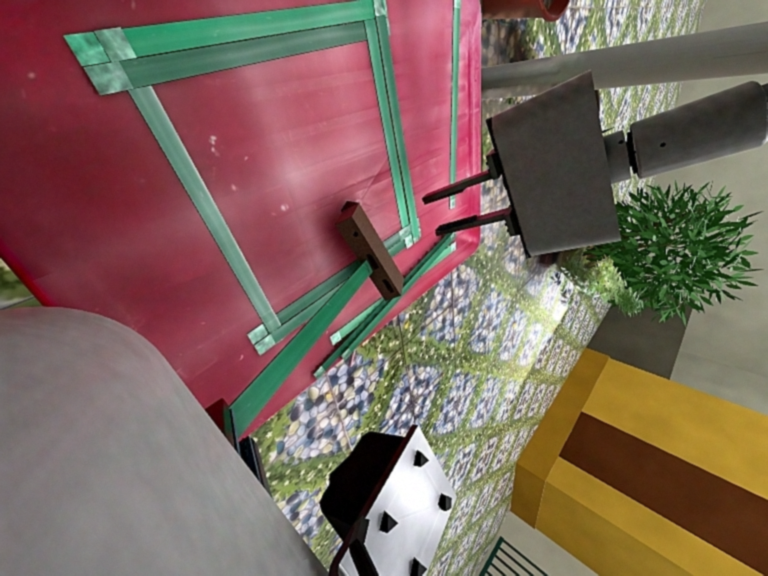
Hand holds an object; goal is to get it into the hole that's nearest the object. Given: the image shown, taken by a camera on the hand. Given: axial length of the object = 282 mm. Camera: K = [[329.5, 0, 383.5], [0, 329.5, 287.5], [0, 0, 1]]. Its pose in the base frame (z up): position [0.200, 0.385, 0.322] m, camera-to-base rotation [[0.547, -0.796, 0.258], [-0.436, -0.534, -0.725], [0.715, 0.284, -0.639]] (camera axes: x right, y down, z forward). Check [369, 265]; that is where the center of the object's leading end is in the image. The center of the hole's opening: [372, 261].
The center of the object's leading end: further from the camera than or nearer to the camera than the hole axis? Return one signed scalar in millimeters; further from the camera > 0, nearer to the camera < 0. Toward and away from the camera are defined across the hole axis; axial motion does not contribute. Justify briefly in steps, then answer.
Leading end at [369, 265], hole at [372, 261]
Gap along the axis ≈ 2.1 mm
Pushed straight in, it lands at [369, 264]
Its miss has a component of 4.2 px further from the camera
Scale that way ≈ 0.74 px/mm
Offset = 4.2 / 0.74 = 5.7 mm
Answer: 5.7

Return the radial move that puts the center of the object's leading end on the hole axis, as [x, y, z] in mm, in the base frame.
[3.9, 2.8, 3.5]

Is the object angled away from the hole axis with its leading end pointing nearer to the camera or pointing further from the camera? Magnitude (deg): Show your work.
Leading end at [369, 265]
50 mm back along its center line: [354, 283]
If it were straight, that would be at [360, 292]
The difference has a component of 6.4 px nearer to the camera
At about 0.78 px/mm, that's 6.4 / 0.78 = 8.2 mm
Its back end leans asin(8.2 / 50) = 9° that way, so its leading end points further from the camera
Answer: 9° further

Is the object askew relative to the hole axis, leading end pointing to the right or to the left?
right

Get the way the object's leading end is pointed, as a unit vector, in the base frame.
[0.69, -0.53, -0.49]

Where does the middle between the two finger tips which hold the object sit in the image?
[222, 435]

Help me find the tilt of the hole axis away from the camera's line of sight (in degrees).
34

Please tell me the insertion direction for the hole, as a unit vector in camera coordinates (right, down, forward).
[0.14, -0.59, 0.79]

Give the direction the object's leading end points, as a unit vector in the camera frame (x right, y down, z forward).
[0.26, -0.40, 0.88]
